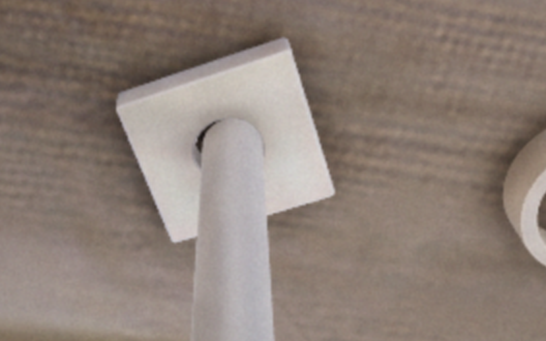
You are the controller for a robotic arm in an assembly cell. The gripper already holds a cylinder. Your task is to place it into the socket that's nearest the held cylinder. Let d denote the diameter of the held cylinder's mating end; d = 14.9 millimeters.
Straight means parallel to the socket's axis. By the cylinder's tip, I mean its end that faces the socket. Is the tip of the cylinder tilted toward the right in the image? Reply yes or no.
yes
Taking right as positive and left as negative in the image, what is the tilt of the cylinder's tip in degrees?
2°
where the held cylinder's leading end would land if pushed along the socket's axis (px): [231, 139]
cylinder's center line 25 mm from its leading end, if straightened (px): [238, 194]
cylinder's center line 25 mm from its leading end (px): [233, 195]
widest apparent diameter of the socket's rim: 68 px
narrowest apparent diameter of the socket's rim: 60 px
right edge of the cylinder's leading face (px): [262, 142]
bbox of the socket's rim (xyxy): [194, 120, 262, 180]
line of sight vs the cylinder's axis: 27°
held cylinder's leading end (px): [232, 145]
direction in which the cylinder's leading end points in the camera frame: [0.03, -0.49, 0.87]
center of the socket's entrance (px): [228, 150]
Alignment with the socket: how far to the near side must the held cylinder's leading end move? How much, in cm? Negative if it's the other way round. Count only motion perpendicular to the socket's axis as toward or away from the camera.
-0.32
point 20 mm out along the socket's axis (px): [232, 189]
